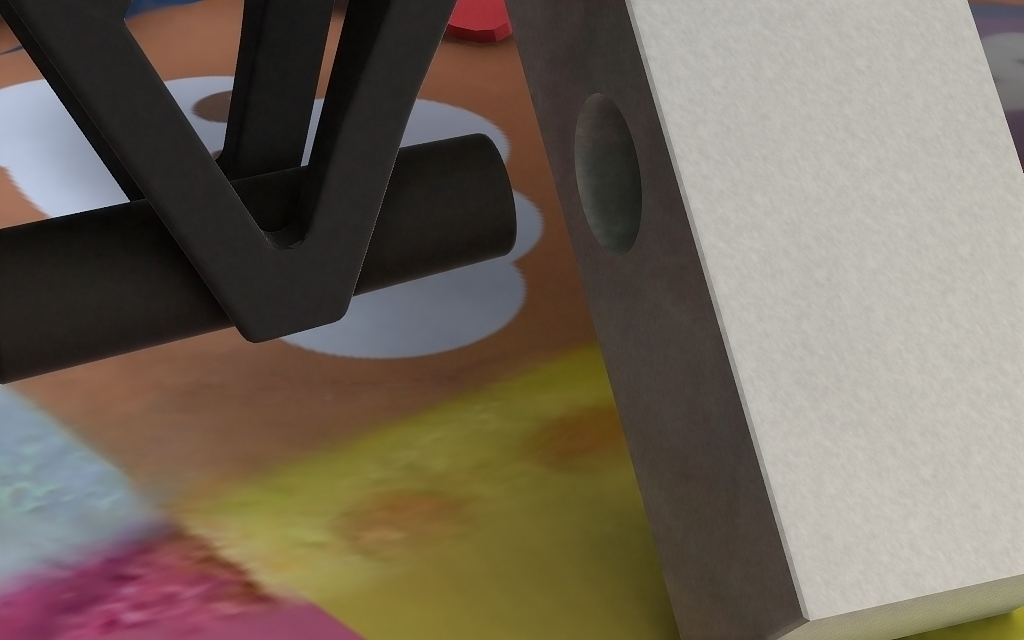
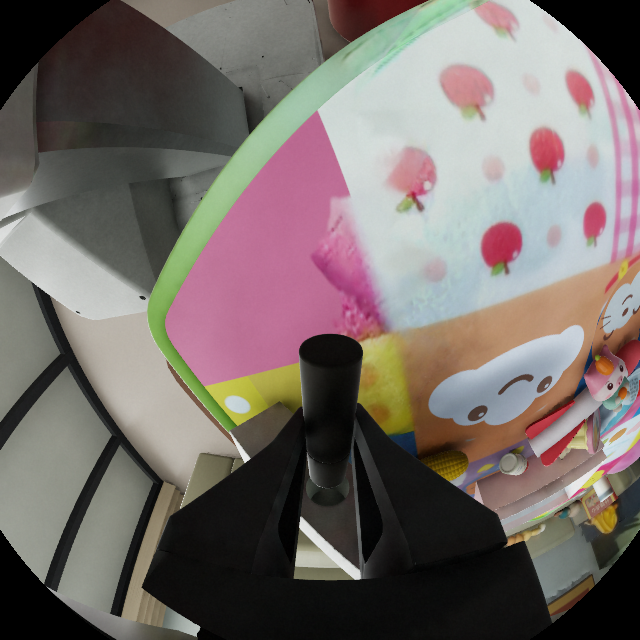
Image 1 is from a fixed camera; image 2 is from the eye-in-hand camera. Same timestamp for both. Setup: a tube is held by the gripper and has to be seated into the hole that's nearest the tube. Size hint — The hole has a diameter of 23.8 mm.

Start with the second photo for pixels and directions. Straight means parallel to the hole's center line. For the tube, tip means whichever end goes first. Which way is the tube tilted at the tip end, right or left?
Left

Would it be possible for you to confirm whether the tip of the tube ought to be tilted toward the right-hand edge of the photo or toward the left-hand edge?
It ought to be tilted toward the right-hand edge.

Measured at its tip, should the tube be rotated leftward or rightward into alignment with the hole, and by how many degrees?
Rightward, 2°

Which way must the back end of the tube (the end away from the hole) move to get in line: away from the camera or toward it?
Toward it

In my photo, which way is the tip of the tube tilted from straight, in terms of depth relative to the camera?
Toward the camera
